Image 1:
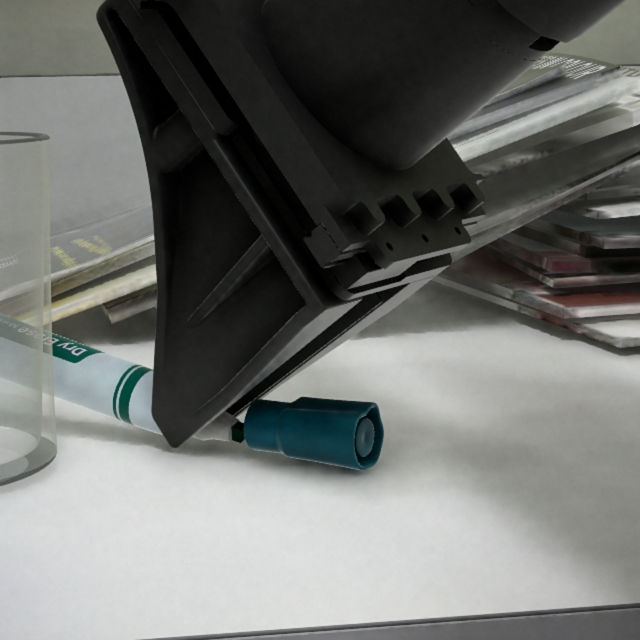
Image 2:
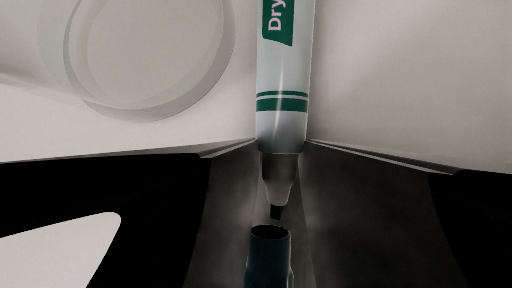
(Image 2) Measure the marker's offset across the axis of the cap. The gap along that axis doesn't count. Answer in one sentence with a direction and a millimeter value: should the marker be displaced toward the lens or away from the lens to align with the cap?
It should be displaced 3.5 mm toward the lens.

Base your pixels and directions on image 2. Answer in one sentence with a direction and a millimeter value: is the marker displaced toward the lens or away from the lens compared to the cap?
It is displaced 3.5 mm away from the lens.

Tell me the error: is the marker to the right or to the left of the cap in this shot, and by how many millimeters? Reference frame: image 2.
To the right, 2.2 millimeters

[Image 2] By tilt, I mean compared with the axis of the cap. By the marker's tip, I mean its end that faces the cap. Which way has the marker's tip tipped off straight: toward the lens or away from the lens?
Away from the lens, by 11°.

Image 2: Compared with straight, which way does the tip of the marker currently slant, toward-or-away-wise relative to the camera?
Away from the camera

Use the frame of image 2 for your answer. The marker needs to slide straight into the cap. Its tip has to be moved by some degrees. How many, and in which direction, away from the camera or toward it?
11 degrees, toward the camera.
